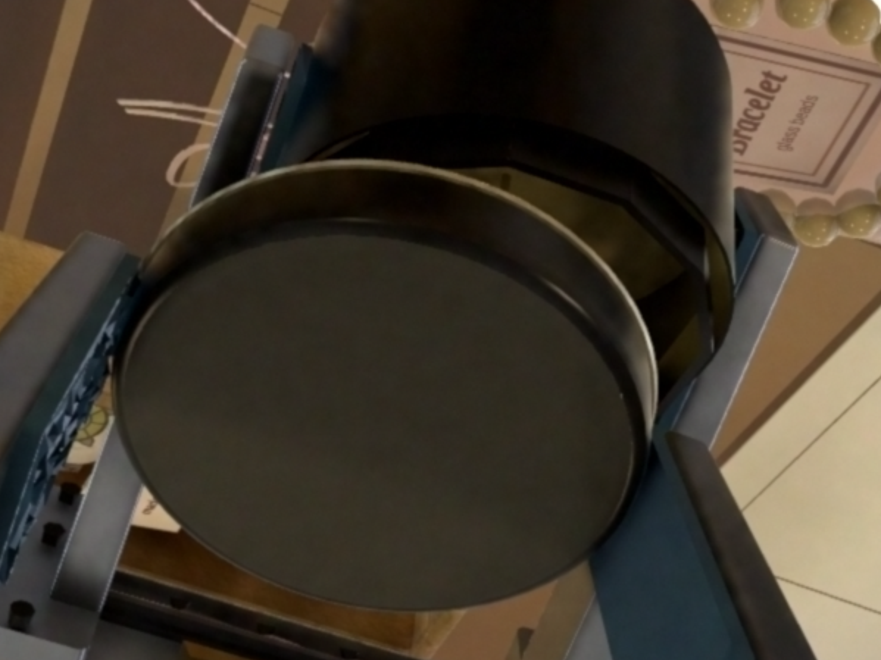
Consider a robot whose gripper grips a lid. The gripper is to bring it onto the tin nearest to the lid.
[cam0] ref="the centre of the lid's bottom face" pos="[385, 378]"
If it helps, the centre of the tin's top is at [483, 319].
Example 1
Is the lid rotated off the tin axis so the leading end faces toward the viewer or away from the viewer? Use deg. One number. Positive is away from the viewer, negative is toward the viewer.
+10
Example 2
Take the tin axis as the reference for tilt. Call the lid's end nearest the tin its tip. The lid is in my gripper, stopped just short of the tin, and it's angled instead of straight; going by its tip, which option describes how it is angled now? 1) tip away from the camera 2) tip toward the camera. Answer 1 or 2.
1
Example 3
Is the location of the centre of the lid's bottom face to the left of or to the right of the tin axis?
left
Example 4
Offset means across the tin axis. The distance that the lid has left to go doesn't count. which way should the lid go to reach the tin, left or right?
right
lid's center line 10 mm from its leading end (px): [373, 435]
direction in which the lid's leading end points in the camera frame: [0.13, -0.54, 0.83]
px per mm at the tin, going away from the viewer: 4.9
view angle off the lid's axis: 44°
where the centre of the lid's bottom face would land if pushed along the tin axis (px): [400, 305]
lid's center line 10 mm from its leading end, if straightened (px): [372, 444]
